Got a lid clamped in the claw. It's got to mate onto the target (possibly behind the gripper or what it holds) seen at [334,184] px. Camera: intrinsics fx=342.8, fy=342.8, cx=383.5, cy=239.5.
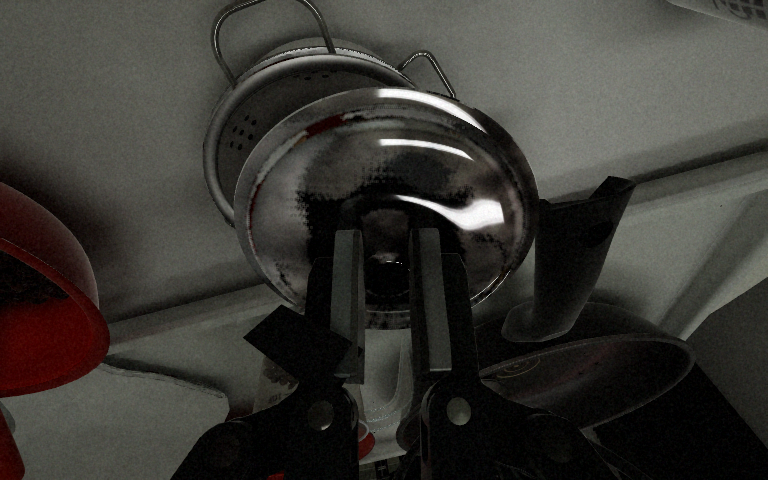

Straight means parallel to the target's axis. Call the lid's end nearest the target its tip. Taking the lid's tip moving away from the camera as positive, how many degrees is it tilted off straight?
5°
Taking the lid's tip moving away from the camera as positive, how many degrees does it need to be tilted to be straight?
-5°
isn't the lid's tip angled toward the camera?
no
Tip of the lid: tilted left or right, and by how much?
Right by 8°
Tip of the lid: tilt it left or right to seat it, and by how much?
Left by 8°
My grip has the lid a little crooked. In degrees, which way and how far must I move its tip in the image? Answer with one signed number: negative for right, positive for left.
8°
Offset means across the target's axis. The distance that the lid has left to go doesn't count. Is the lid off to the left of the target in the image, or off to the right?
It's off to the right.
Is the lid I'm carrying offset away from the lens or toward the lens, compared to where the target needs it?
It's offset toward the lens.
